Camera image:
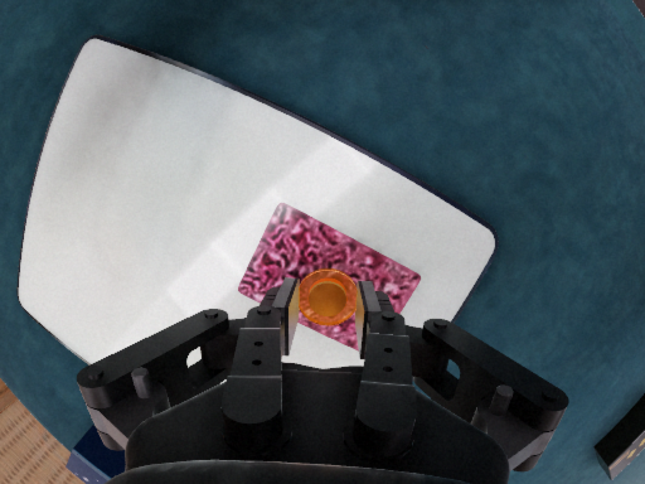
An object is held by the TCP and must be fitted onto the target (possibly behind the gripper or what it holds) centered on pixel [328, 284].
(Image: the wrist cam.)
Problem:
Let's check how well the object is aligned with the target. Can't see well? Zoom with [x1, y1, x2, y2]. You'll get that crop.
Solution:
[140, 120, 460, 440]
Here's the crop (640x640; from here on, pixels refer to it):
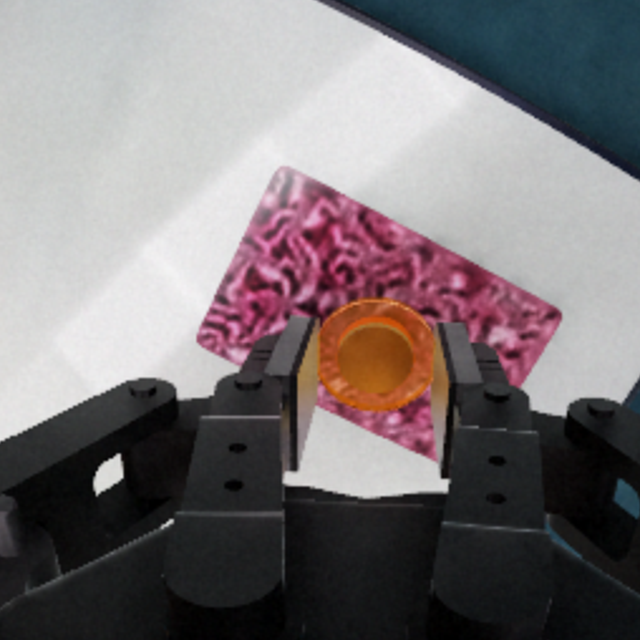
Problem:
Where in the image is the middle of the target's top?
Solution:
(378, 330)
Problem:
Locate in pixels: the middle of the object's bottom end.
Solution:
(375, 351)
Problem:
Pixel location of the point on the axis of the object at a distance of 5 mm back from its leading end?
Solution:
(375, 360)
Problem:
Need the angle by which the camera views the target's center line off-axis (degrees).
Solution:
19°
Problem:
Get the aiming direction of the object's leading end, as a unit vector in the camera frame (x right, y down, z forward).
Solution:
[0.04, -0.28, 0.96]
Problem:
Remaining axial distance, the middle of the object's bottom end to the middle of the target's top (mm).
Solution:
17.2 mm
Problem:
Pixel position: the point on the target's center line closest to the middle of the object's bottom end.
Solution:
(377, 352)
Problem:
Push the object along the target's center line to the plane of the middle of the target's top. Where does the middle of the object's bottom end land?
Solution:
(376, 328)
